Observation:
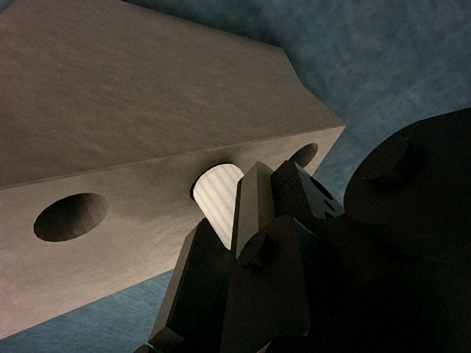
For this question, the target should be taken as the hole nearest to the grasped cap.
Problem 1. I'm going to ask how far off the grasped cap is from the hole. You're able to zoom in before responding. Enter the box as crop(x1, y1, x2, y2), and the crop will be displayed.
crop(160, 120, 270, 230)
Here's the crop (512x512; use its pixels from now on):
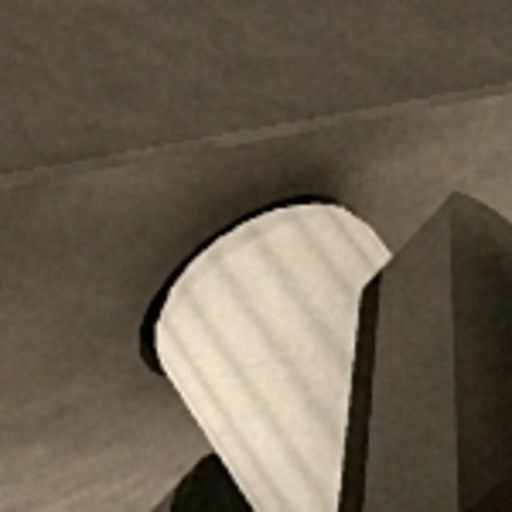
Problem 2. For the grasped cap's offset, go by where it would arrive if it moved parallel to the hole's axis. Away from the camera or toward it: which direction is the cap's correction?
Away from the camera.
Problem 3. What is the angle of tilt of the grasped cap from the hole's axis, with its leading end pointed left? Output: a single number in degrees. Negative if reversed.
-2.2
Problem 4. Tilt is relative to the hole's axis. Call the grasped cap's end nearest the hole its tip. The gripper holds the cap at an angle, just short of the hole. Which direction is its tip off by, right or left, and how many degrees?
Right, 2.2 degrees
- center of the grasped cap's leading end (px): (253, 278)
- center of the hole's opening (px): (250, 289)
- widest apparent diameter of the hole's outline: 256 px
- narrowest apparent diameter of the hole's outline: 123 px
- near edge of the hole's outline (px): (210, 236)
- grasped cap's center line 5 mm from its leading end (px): (299, 344)
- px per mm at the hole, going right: 17.7
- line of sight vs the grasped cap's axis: 60.4°
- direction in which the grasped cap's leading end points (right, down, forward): [-0.52, -0.71, 0.47]
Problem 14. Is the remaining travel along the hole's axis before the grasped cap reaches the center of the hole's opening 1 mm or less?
yes
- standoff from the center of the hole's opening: 0.4 mm
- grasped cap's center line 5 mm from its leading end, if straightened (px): (302, 342)
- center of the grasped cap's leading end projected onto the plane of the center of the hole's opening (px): (249, 273)
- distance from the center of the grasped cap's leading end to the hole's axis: 1.7 mm
